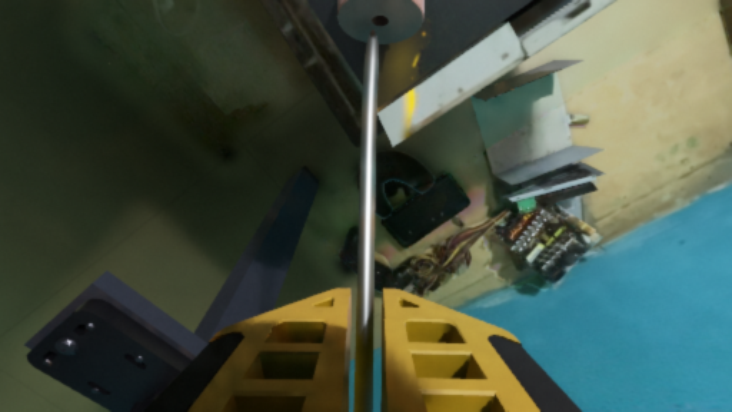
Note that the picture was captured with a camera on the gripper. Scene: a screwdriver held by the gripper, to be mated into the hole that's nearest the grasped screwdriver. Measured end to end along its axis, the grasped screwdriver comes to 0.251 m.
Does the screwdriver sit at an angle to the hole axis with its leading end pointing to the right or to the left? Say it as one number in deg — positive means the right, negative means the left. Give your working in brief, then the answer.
Leading end at (372, 31)
50 mm back along its center line: (369, 162)
If it were straight, that would be at (367, 171)
The difference has a component of 2.4 px to the right
At about 3.07 px/mm, that's 2.4 / 3.07 = 0.8 mm
Its rear end leans asin(0.8 / 50) = 1° that way, so its leading end points to the left
=> -1

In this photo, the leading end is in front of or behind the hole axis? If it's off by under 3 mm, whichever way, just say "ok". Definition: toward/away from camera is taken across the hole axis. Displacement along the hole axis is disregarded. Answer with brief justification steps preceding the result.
Leading end at (372, 31), hole at (380, 21)
Gap along the axis ≈ 2.8 mm
Pushed straight in, it lands at (373, 23)
Its miss has a component of 2.7 px away from the viewer
Scale that way ≈ 1.75 px/mm
Offset = 2.7 / 1.75 = 1.5 mm
=> ok

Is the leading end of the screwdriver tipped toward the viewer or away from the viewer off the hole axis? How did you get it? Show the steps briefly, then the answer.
If it were straight, the screwdriver would be seen about 59° from end-on
It's seen about 46° from end-on
Its rear end leans 59 - 46 = 13° toward the viewer, so its leading end points away from the viewer
=> Away

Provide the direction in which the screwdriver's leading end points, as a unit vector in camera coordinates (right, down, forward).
[0.03, -0.96, 0.28]

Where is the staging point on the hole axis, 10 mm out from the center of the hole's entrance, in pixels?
(379, 48)

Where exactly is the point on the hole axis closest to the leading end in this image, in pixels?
(379, 28)

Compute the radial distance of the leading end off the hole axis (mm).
2.8 mm
